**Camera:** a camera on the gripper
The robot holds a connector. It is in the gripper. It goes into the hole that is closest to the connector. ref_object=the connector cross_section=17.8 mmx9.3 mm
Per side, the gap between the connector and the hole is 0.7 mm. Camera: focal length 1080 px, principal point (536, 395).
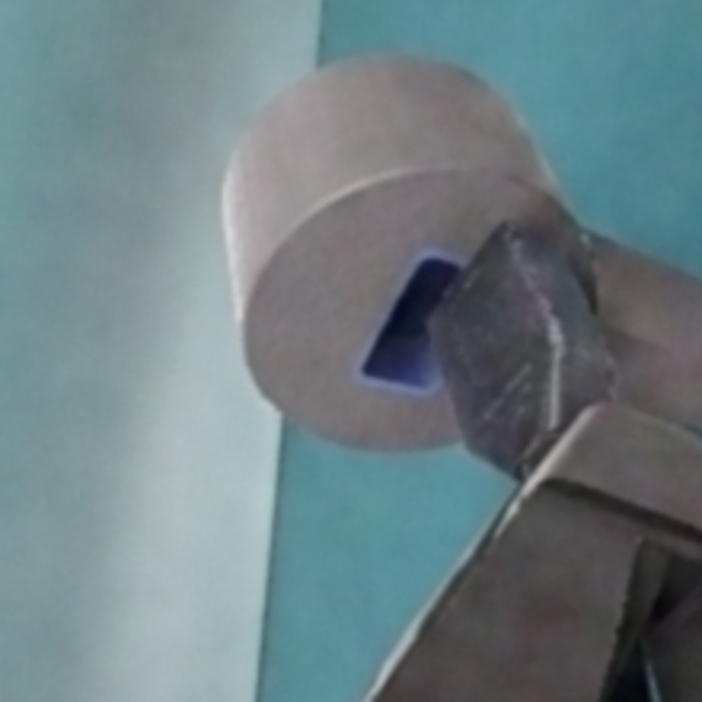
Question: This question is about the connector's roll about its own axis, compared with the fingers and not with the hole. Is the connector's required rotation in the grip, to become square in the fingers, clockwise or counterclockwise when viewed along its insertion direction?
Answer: Counterclockwise
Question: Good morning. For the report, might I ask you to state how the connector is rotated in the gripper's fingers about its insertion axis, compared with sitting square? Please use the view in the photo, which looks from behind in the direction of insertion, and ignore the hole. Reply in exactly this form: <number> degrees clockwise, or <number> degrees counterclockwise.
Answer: 11 degrees clockwise
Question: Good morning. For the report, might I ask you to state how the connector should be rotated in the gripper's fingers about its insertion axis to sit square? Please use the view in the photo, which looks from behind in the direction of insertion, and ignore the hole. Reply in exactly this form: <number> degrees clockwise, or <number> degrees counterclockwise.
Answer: 11 degrees counterclockwise
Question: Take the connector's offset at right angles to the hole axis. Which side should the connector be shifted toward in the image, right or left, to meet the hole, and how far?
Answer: Left, 9.1 mm
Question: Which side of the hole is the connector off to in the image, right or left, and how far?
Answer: Right, 9.1 mm
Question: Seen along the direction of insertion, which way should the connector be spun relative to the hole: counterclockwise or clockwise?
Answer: It should be spun counterclockwise.
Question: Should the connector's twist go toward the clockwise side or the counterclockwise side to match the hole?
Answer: counterclockwise
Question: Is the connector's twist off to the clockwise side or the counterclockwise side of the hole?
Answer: clockwise
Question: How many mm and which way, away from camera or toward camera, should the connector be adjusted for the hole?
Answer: 4.3 mm away from the camera.
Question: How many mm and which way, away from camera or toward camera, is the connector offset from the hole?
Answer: 4.3 mm toward the camera.
